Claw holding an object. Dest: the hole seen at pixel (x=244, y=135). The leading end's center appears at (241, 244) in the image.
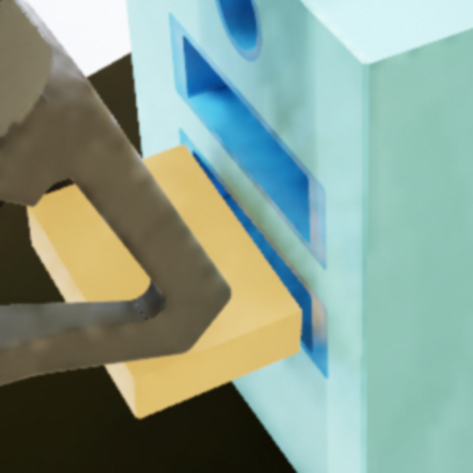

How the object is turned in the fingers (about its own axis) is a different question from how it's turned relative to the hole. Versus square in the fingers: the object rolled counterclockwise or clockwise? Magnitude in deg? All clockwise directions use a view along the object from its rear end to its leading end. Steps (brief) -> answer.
Across its leading end, its midline runs from (185, 164) to (302, 332)
Square in the fingers, that would run from (185, 178) to (302, 318)
So it's rolled about 9° clockwise
Answer: Clockwise, 9 degrees
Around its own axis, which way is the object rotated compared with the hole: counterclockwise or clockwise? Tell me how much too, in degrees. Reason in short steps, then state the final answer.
Across its leading end, its midline runs from (185, 164) to (302, 332)
Matched to the hole, that would run from (185, 176) to (302, 319)
So it's rolled about 8° clockwise
Answer: Clockwise, 8 degrees
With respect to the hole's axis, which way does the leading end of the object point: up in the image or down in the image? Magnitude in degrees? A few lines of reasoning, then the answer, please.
Leading end at (241, 244)
20 mm back along its center line: (147, 281)
If it were straight, that would be at (146, 280)
The difference has a component of 1.7 px down in the image
At about 5.32 px/mm, that's 1.7 / 5.32 = 0.3 mm
Its rear end leans asin(0.3 / 20) = 1° that way, so its leading end points up in the image
Answer: Up, 1 degree
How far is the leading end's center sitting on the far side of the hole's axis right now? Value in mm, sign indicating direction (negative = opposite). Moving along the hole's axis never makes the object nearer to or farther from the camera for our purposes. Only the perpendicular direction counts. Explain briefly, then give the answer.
Leading end at (241, 244), hole at (244, 135)
Gap along the axis ≈ 3.9 mm
Pushed straight in, it lands at (259, 238)
Its miss has a component of 19.9 px away from the camera
Scale that way ≈ 1.75 px/mm
Offset = 19.9 / 1.75 = 11.4 mm
Answer: 11.4
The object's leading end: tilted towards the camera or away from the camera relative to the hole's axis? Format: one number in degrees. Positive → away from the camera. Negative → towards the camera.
0
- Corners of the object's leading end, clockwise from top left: (184, 141), (304, 310), (301, 353), (185, 186)
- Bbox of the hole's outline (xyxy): [182, 33, 310, 245]
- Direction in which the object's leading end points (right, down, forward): [0.89, -0.36, 0.28]
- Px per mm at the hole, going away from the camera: 1.8
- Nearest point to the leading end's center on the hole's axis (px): (225, 142)
